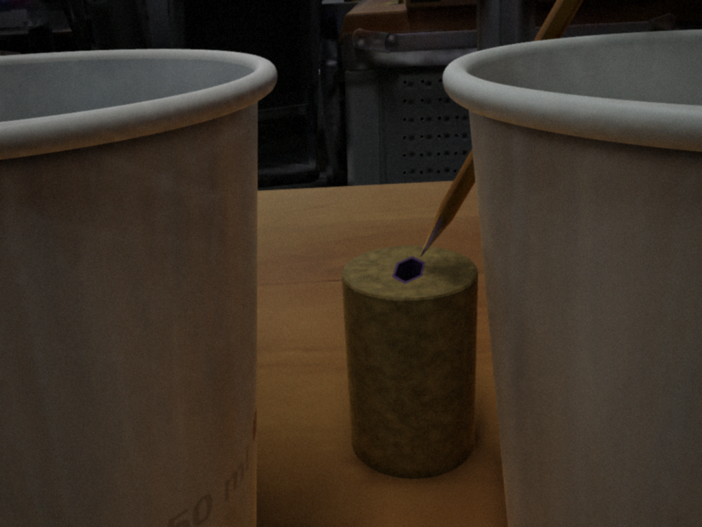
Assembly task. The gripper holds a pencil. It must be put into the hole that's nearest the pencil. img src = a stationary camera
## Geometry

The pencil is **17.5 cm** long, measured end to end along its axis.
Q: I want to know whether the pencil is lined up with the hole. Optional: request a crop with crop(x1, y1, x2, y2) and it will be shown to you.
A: crop(330, 110, 550, 330)
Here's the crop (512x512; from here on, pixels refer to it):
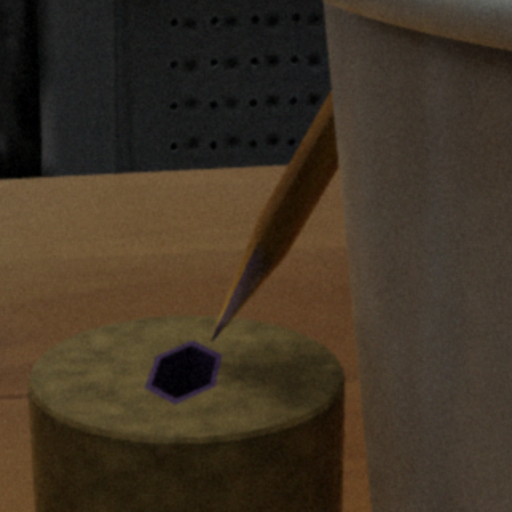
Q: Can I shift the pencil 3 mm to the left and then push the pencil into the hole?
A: Not yet. Swing the pencil's upper end 25° to the left and 17° further from the camera, pivoting on its lower end. Then make that move, and guide it straight in.
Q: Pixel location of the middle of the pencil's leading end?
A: (211, 339)
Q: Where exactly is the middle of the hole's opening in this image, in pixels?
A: (184, 371)
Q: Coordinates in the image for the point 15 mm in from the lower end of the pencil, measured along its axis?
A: (271, 237)
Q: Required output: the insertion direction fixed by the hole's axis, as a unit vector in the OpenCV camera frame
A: [0.05, 0.92, 0.38]
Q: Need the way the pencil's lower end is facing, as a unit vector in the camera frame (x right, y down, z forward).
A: [-0.35, 0.71, 0.62]
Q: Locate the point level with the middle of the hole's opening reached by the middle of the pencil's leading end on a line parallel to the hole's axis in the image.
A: (212, 369)
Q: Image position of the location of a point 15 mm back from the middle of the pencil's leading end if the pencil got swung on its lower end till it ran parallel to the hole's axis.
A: (210, 209)
